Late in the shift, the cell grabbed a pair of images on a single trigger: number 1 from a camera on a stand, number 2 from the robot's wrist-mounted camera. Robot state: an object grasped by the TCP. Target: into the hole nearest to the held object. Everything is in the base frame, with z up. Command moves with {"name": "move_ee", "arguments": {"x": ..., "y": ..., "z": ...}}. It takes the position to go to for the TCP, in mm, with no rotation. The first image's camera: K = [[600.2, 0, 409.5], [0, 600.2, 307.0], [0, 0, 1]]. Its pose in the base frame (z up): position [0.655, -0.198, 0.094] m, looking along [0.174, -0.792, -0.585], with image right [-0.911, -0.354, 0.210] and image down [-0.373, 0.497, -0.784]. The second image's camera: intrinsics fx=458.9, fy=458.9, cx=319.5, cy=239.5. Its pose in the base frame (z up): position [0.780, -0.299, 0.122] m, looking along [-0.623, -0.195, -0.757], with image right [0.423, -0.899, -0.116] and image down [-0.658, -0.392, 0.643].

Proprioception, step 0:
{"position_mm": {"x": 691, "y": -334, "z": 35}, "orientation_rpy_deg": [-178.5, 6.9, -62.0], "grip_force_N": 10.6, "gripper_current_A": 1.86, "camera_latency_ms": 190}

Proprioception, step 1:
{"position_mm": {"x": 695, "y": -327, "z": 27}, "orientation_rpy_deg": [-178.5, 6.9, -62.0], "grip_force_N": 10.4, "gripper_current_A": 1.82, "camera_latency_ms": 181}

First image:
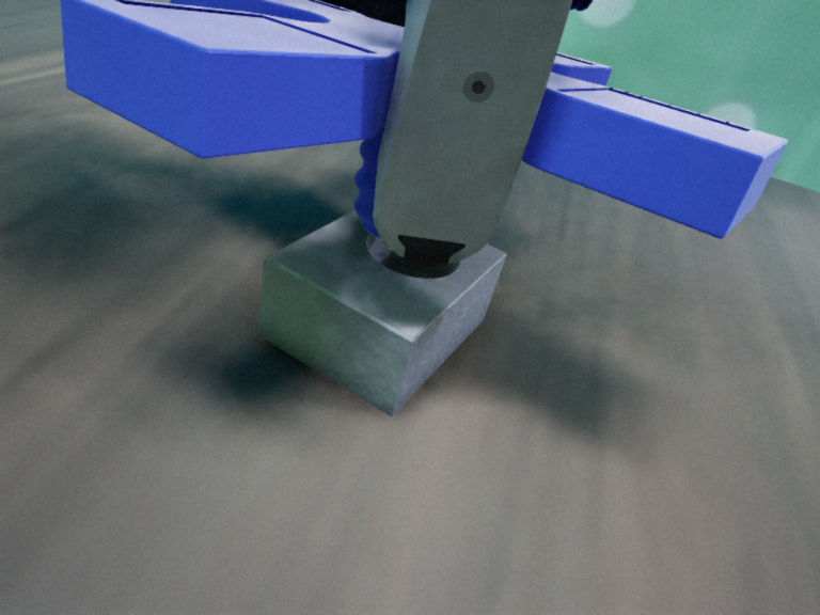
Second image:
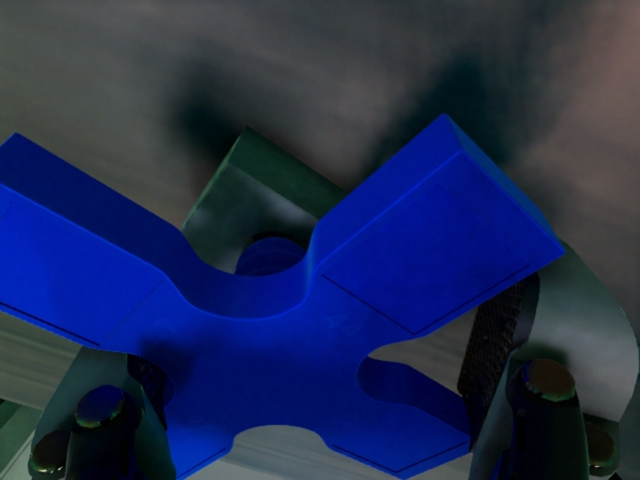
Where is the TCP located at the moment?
{"x": 695, "y": -327, "z": 27}

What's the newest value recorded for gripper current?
1.82 A

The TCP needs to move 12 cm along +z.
{"name": "move_ee", "arguments": {"x": 695, "y": -327, "z": 147}}

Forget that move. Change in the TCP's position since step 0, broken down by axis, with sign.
{"x": 4, "y": 7, "z": -8}

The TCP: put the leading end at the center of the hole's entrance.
{"name": "move_ee", "arguments": {"x": 690, "y": -328, "z": 23}}
